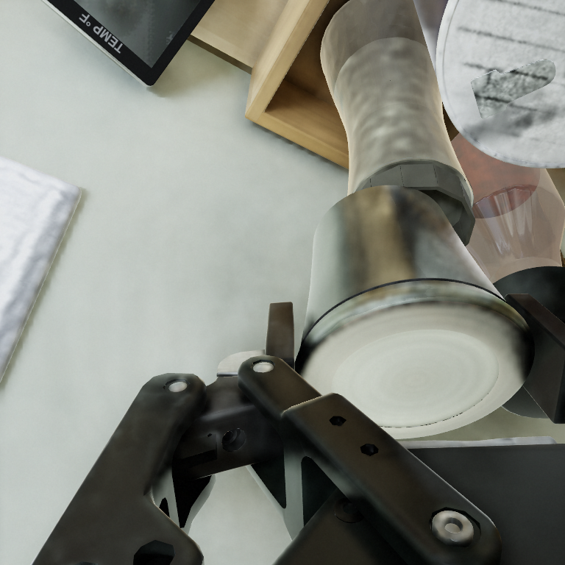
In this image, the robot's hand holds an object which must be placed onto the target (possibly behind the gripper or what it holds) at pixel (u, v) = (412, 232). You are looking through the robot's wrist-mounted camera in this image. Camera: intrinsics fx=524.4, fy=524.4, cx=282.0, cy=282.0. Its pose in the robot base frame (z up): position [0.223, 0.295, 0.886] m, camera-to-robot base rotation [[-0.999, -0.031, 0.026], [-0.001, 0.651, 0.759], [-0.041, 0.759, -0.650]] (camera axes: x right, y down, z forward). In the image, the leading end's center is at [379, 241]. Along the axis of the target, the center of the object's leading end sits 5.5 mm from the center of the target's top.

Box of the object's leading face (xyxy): [312, 184, 447, 289]
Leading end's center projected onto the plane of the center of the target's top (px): [378, 230]
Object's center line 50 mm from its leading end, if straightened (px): [393, 360]

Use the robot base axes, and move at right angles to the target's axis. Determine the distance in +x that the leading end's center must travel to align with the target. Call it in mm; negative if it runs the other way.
-12.4

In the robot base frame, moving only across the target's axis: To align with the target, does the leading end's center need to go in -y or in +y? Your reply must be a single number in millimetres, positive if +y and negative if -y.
+0.5

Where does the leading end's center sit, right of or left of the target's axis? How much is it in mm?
Left, 11.8 mm

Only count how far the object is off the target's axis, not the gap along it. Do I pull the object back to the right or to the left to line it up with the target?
right

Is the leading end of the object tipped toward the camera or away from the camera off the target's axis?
Away

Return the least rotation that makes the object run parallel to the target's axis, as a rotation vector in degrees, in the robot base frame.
[-6, 3, 0]

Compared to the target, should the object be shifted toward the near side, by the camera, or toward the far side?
Toward the far side, 3.7 mm.

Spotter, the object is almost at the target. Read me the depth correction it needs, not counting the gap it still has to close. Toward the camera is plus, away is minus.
-3.7 mm

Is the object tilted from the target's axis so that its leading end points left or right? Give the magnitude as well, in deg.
Left, 5 degrees

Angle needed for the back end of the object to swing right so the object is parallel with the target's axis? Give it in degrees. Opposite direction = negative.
-5
